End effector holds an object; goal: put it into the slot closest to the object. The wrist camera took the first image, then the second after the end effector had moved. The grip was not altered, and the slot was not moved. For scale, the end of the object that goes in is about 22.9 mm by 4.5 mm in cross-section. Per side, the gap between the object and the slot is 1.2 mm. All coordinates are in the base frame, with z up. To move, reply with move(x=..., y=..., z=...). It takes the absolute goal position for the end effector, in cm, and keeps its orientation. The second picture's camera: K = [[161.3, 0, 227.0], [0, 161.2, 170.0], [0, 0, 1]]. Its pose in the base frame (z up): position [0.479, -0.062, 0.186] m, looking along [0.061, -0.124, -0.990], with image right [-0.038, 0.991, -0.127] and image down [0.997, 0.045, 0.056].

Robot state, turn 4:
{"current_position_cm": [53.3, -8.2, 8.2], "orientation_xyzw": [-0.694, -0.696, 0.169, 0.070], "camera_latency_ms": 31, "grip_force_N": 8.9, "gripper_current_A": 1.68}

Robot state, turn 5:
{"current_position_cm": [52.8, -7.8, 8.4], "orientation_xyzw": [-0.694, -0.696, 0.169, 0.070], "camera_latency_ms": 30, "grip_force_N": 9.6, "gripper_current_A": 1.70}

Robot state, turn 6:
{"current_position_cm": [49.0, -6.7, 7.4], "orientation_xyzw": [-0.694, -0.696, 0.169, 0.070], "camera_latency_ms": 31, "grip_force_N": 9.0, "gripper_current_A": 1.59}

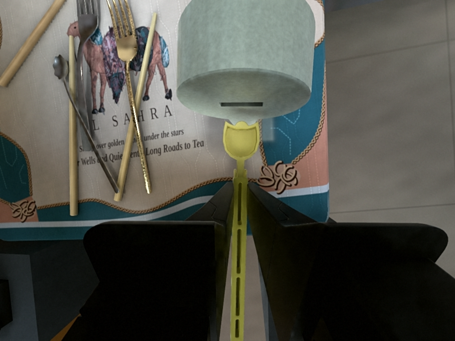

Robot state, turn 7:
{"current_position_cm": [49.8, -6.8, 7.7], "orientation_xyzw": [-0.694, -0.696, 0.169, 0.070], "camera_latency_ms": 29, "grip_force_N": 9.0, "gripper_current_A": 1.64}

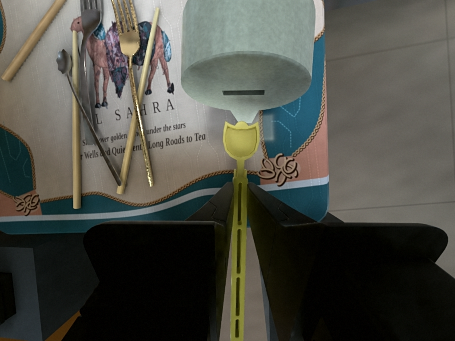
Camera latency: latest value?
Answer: 29 ms
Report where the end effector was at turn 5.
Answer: [52.8, -7.8, 8.4]
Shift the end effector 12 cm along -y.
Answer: move(x=49.8, y=-18.8, z=7.7)
